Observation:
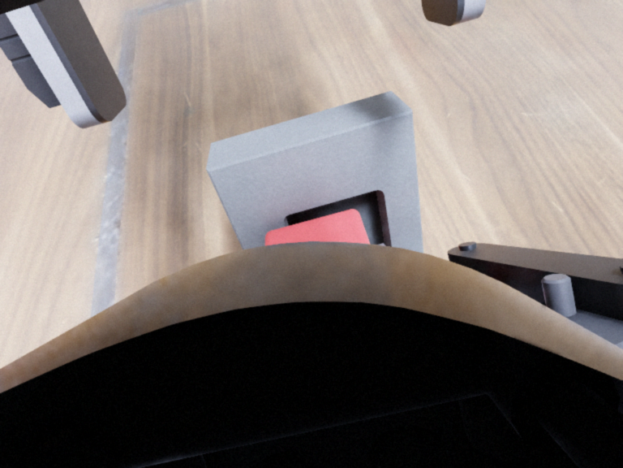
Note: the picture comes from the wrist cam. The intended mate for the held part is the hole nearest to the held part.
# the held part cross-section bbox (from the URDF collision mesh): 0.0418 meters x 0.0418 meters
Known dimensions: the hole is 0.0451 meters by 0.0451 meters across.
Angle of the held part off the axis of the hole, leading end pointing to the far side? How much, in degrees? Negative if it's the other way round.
1
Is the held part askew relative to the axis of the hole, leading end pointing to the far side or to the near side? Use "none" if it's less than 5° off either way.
none
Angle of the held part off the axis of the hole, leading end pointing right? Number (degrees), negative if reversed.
3
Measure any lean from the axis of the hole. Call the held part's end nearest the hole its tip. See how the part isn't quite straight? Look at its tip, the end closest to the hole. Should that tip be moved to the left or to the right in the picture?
Left
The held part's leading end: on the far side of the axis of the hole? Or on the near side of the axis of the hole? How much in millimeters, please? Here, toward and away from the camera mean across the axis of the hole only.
far side, 0.7 mm
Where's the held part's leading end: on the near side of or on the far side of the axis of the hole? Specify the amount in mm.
far side, 0.7 mm
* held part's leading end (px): (321, 253)
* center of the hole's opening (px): (342, 242)
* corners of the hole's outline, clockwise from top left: (281, 216), (383, 188), (394, 264), (307, 288)
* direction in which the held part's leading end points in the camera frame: [-0.08, -0.57, 0.81]
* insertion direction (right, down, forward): [-0.14, -0.58, 0.80]
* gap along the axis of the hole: 2.7 mm
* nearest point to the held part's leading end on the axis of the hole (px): (343, 246)
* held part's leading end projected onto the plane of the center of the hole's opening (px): (320, 250)
